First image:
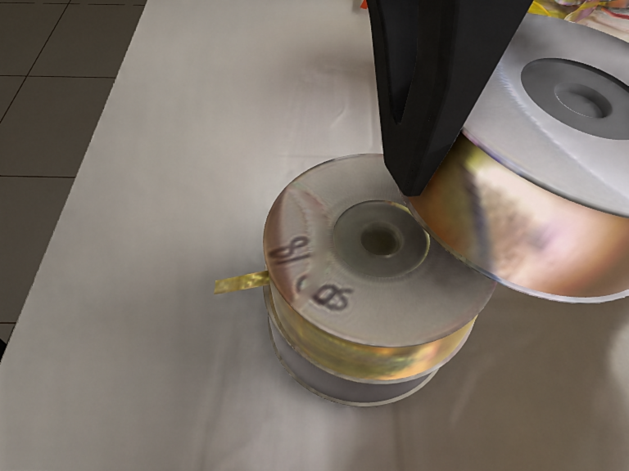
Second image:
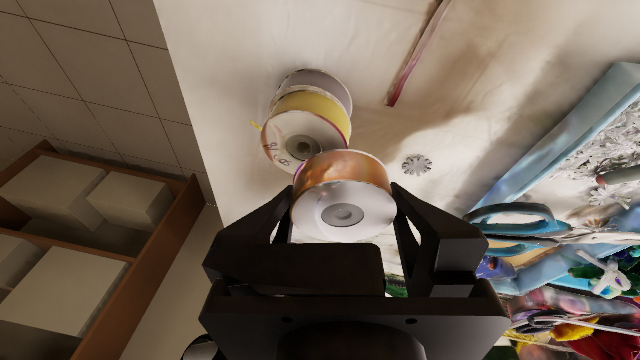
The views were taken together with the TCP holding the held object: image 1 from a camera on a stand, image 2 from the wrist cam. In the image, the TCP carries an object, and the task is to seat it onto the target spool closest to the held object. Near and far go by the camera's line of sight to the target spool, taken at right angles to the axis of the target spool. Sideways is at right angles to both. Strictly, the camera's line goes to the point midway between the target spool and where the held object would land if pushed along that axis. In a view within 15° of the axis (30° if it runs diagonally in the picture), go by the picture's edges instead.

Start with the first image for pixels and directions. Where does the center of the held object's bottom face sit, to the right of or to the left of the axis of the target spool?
right
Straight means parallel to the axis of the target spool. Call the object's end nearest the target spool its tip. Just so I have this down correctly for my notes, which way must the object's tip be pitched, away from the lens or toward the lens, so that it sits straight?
Away
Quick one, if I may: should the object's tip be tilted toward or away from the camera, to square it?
Away
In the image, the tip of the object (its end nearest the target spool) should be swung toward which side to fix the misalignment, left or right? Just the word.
right
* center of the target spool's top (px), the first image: (381, 236)
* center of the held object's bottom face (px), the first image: (526, 185)
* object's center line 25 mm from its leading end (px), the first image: (581, 101)
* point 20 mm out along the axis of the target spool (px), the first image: (389, 190)
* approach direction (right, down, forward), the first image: [-0.01, 0.60, 0.80]
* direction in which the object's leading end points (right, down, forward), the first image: [-0.16, 0.63, 0.76]
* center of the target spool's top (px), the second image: (303, 148)
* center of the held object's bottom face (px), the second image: (340, 185)
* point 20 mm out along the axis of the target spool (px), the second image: (297, 167)
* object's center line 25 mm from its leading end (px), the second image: (342, 213)
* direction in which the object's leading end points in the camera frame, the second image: [0.01, -0.74, 0.67]
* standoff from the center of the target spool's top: 25.6 mm
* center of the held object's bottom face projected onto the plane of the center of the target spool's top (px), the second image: (344, 159)
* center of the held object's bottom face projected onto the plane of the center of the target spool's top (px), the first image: (496, 244)
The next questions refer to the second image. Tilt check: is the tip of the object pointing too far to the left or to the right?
left
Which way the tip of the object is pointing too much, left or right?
It points too much to the left.
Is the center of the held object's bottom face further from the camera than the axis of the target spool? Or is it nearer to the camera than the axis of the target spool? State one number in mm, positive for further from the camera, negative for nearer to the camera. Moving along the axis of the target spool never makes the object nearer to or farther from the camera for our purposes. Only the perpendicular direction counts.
2.0
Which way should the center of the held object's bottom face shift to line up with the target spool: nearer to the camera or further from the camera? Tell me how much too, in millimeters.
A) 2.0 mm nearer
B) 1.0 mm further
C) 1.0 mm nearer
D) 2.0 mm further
A
